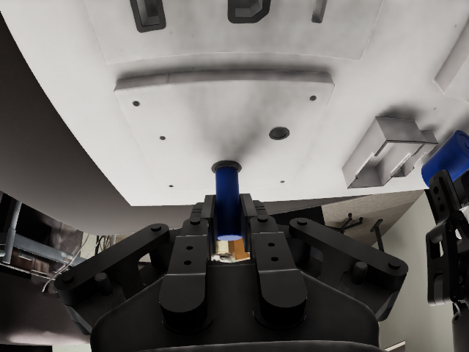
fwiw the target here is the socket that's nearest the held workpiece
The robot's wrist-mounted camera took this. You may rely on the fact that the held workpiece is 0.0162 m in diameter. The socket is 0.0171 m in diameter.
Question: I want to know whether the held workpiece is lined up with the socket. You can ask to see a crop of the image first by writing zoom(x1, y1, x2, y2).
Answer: zoom(170, 150, 300, 280)
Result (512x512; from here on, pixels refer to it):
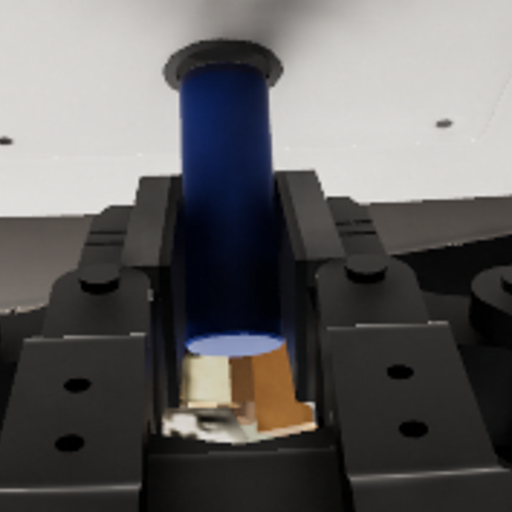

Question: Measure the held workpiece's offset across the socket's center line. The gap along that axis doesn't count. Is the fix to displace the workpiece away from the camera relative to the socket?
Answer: No

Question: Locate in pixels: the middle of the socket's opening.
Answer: x=223, y=72

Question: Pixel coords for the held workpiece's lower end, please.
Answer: x=223, y=81

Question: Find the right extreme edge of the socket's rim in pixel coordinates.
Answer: x=271, y=70

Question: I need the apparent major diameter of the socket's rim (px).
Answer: 95

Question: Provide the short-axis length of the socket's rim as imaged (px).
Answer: 49

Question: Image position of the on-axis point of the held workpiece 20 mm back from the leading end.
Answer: x=227, y=182

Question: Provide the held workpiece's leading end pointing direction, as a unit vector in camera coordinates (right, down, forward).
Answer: [-0.05, -0.88, 0.47]

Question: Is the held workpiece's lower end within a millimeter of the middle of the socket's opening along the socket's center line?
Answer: yes

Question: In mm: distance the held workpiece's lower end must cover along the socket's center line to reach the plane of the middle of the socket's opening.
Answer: 0.4 mm

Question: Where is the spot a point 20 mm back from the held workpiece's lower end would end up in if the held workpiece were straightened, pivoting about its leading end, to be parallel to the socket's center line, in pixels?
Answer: x=227, y=181

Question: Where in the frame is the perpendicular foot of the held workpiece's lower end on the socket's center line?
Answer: x=223, y=74

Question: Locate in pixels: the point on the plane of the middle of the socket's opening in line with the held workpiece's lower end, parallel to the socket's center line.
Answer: x=223, y=80
